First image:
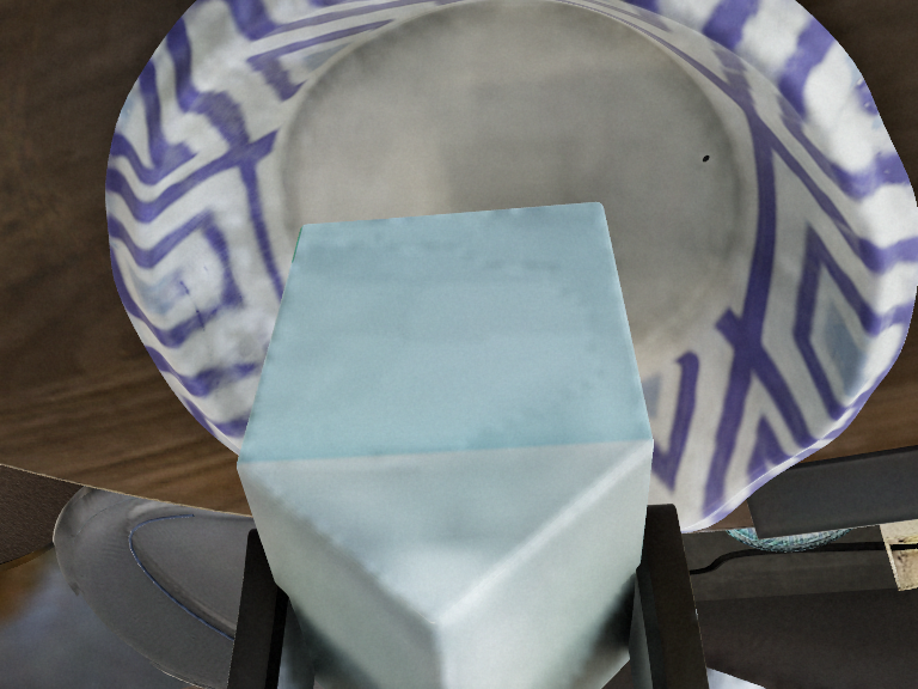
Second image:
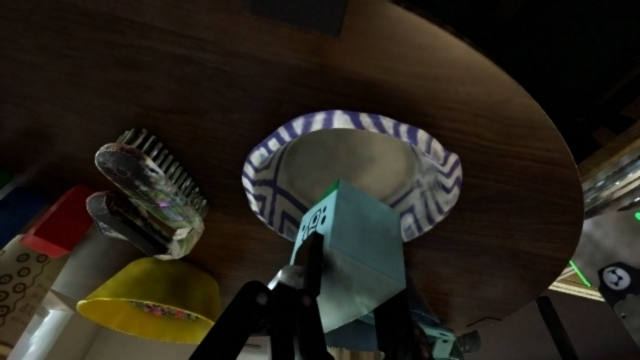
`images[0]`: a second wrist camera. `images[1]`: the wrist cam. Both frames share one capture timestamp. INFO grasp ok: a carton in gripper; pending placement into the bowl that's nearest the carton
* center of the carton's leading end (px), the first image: (463, 328)
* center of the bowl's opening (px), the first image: (489, 333)
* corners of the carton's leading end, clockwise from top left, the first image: (301, 218), (603, 198), (598, 418), (351, 431)
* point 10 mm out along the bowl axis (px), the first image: (484, 368)
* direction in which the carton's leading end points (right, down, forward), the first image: [0.01, -0.65, 0.76]
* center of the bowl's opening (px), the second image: (348, 202)
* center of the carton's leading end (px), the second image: (348, 213)
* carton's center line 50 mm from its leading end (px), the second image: (341, 278)
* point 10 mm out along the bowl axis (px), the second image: (348, 213)
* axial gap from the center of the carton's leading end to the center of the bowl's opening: 5.1 mm
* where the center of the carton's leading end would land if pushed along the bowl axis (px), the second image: (348, 208)
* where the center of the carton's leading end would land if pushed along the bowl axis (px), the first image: (466, 310)
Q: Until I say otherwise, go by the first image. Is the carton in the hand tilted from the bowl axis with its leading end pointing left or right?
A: left
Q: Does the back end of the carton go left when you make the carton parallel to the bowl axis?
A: yes
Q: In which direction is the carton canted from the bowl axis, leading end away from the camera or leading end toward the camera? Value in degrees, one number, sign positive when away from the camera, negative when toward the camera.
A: +1
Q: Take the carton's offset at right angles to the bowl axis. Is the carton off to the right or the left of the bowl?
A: It's off to the left.
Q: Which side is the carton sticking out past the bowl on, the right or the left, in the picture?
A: left
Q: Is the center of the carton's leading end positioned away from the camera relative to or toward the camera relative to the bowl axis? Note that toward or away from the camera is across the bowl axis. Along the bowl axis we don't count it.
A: toward
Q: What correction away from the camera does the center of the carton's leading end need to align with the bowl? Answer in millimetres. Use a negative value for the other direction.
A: +4.5
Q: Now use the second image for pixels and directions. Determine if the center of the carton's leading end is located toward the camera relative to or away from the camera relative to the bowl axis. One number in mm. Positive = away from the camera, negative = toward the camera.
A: +6.7
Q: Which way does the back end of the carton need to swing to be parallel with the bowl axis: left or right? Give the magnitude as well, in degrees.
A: right, 5 deg
